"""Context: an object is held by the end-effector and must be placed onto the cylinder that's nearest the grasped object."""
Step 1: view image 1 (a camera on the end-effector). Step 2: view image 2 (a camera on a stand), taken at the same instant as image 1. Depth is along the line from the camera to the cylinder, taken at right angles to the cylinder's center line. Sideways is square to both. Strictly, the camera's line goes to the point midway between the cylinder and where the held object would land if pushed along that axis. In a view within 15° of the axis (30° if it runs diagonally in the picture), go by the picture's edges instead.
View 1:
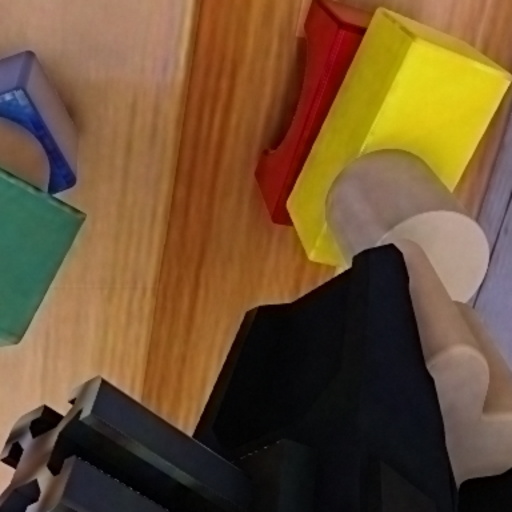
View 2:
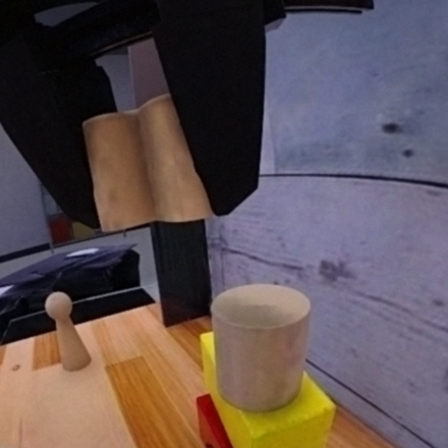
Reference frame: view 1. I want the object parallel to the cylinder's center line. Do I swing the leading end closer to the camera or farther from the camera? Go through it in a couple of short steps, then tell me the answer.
If it were straight, the object would be seen about 44° from end-on
It's seen about 43° from end-on
Its rear end leans 44 - 43 = 1° closer to the camera, so its leading end points farther from the camera
So: closer

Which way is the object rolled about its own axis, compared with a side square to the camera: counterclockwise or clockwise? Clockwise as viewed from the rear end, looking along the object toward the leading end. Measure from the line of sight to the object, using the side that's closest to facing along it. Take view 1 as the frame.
counterclockwise

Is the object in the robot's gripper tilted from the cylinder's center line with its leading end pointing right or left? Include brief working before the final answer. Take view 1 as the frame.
Leading end at [383, 329]
10 mm back along its center line: [401, 373]
If it were straight, that would be at [405, 372]
The difference has a component of 3.5 px left
At about 6.89 px/mm, that's 3.5 / 6.89 = 0.5 mm
Its rear end leans asin(0.5 / 10) = 3° that way, so its leading end points right
So: right

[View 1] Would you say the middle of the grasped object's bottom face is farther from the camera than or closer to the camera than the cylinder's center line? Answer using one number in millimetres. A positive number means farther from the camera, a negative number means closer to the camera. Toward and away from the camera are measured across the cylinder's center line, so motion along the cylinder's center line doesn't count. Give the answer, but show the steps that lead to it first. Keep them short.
View 1: leading end at [383, 329], cylinder at [427, 271]
View 2: leading end at [168, 214], cylinder at [261, 302]
Let g be the gap along the axis, d the offset away from view 1's camera, and s the offset to the right in view 1
s ≈ -12.0 mm
In view 1 it looks 3.6 mm out along the axis: 0.67 g + 0.74 d + 0.04 s = 3.6
In view 2 it looks 21.1 mm out along the axis: 0.91 g - 0.09 d + 0.41 s = 21.1
Solving: g = 26.7 mm, d = -18.7 mm
So: -18.7

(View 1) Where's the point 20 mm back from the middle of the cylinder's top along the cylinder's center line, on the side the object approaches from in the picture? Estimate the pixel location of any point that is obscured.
[469, 334]

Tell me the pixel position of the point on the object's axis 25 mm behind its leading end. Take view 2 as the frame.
[149, 113]

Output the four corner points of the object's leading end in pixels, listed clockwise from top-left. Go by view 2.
[94, 234], [142, 211], [229, 200], [210, 219]

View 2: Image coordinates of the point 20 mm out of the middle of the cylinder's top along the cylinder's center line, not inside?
[259, 231]

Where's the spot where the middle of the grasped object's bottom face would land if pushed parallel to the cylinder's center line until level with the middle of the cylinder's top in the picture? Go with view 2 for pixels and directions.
[181, 314]

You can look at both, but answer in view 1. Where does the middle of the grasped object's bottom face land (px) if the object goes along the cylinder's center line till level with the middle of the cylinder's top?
[337, 238]
